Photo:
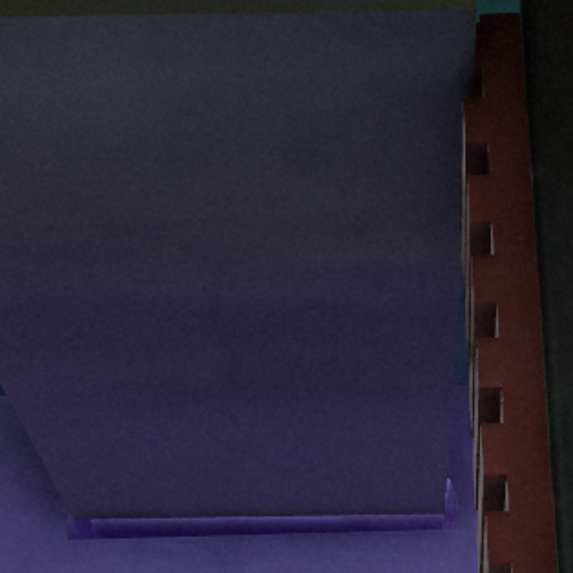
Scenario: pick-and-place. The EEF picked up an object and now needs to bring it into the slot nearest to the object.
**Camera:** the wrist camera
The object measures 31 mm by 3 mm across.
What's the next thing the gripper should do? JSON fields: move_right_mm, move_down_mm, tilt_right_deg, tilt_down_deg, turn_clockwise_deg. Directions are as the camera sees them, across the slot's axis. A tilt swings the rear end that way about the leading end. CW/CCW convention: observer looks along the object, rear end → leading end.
{"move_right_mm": 0.2, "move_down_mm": -0.2, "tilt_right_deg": 1, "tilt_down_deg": 2, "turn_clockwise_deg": -1}

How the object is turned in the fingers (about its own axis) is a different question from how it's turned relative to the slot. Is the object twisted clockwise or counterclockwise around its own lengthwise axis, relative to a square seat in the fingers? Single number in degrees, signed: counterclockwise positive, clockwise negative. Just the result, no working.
-1
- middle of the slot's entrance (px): (263, 504)
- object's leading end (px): (259, 499)
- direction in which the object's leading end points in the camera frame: [0.01, 0.42, 0.91]
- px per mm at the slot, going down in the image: 11.7
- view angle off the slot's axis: 12 deg
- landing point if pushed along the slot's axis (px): (260, 507)
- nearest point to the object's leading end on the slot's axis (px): (262, 496)
